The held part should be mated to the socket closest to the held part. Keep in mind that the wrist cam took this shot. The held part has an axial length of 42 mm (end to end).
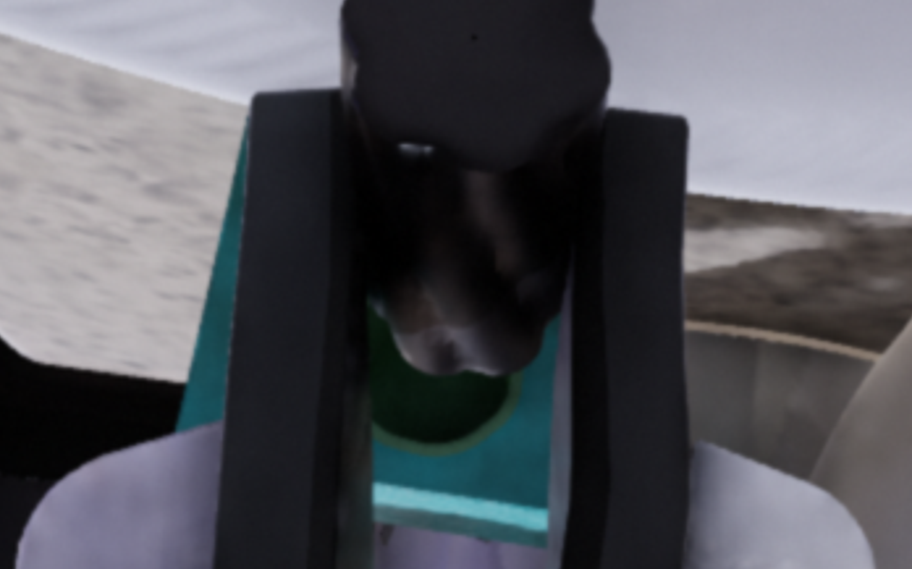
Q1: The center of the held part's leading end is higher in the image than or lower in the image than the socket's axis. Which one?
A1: Lower
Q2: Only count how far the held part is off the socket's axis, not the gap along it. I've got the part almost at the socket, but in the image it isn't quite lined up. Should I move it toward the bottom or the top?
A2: top
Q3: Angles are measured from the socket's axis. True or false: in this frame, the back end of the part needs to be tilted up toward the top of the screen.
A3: False
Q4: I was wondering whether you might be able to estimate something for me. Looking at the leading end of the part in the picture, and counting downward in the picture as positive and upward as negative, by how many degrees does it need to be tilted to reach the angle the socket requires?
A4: -4°
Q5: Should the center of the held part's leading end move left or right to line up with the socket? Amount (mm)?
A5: Left, 5 mm
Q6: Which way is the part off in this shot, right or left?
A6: It's off to the right.
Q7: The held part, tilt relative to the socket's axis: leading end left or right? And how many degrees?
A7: 0°
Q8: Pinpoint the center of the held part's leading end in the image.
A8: (466,290)
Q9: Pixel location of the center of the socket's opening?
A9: (429,360)
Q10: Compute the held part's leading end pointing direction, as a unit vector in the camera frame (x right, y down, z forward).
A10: [-0.03, 0.40, 0.92]
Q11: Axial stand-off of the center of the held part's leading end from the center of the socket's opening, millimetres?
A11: Hard to tell when looking along the axis: about 27 to 45 mm. A side view would settle it.
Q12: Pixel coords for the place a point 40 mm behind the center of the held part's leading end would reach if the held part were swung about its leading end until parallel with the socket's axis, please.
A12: (452,92)
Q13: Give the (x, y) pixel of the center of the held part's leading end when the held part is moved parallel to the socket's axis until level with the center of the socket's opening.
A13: (474,397)
